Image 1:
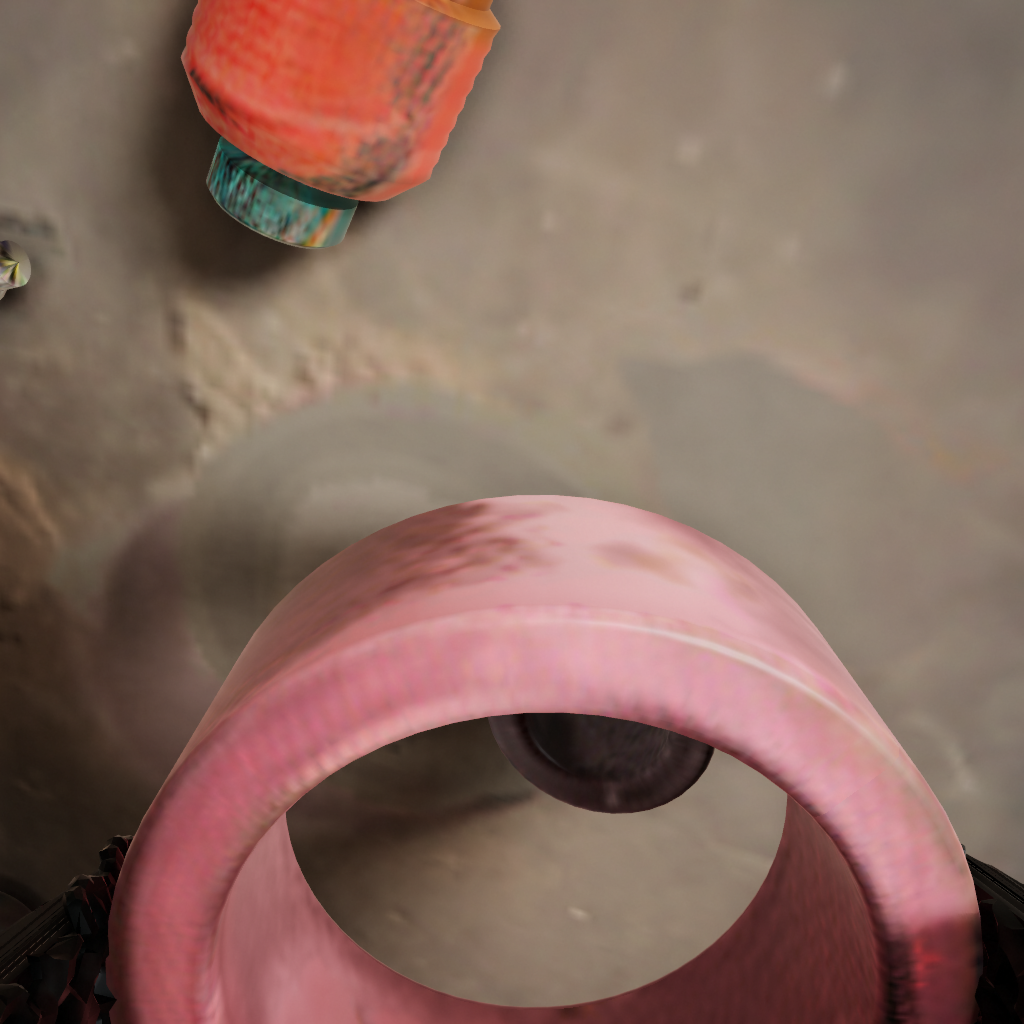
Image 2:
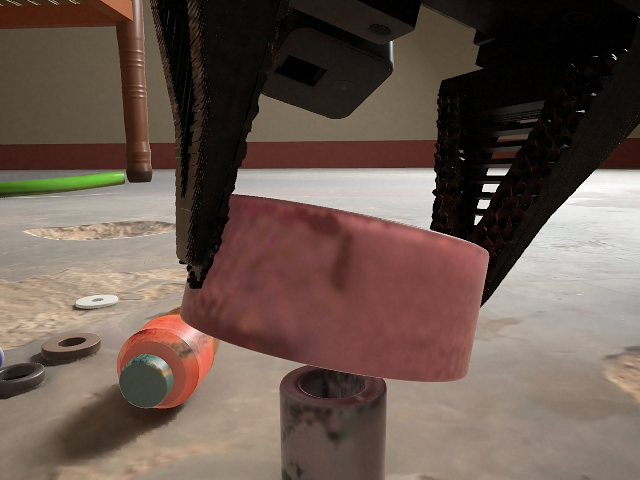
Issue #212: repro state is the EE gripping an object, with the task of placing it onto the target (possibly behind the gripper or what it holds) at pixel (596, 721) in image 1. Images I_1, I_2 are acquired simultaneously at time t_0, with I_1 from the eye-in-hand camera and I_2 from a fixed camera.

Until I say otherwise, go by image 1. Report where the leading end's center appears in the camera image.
(535, 803)
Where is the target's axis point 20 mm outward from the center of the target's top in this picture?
(556, 838)
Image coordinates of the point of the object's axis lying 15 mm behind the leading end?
(539, 897)
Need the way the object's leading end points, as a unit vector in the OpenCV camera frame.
[0.00, -0.30, 0.95]
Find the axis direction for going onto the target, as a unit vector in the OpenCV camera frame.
[0.27, -0.39, 0.88]
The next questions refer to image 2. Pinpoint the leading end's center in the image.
(322, 341)
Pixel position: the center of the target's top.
(332, 382)
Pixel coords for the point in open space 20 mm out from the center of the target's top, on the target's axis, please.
(332, 307)
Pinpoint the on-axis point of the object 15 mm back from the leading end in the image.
(334, 281)
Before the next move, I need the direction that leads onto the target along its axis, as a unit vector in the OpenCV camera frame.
[0.01, 0.99, 0.17]
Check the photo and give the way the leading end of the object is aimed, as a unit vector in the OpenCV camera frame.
[-0.20, 0.98, -0.05]
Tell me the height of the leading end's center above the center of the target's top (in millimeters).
13
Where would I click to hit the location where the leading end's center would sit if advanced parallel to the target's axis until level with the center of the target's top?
(322, 388)
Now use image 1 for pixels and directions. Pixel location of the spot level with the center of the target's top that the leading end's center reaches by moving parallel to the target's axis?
(562, 733)
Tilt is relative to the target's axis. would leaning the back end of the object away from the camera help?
yes
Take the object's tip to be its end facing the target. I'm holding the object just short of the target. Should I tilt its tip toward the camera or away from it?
Toward the camera.
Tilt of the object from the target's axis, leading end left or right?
left
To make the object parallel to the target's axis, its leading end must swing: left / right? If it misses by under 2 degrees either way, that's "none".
right
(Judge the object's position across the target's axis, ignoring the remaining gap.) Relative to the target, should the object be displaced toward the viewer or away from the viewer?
Toward the viewer
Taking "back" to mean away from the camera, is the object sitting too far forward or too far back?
too far back
